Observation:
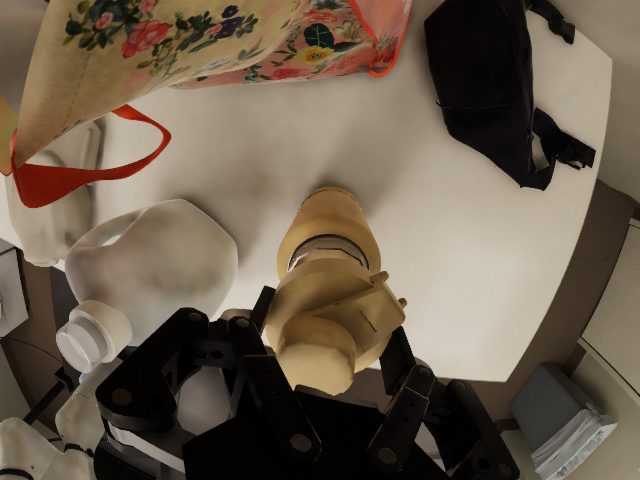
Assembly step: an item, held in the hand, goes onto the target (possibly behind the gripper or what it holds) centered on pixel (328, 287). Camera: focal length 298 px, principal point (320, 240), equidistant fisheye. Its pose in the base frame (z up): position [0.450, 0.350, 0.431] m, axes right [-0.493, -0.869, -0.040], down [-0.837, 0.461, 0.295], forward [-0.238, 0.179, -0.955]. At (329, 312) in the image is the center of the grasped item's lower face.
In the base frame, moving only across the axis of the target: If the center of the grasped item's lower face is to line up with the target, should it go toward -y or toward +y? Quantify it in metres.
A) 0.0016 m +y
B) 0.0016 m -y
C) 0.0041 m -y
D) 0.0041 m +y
D
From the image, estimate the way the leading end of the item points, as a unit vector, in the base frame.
[-0.02, -0.02, -1.00]
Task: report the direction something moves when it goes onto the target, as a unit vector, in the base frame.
[0.00, 0.00, -1.00]
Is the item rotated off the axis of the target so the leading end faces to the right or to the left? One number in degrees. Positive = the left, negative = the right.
-1
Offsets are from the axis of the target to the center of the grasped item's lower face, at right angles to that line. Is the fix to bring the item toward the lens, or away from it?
Away from the lens, 5.4 mm.
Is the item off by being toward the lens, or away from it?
Toward the lens, 5.4 mm.
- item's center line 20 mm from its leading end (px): (328, 330)
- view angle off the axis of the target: 26 degrees
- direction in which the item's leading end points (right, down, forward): [0.06, -0.28, 0.96]
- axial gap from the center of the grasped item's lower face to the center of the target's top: 0.0441 m
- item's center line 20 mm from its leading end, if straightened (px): (329, 331)
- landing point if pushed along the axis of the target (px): (330, 280)
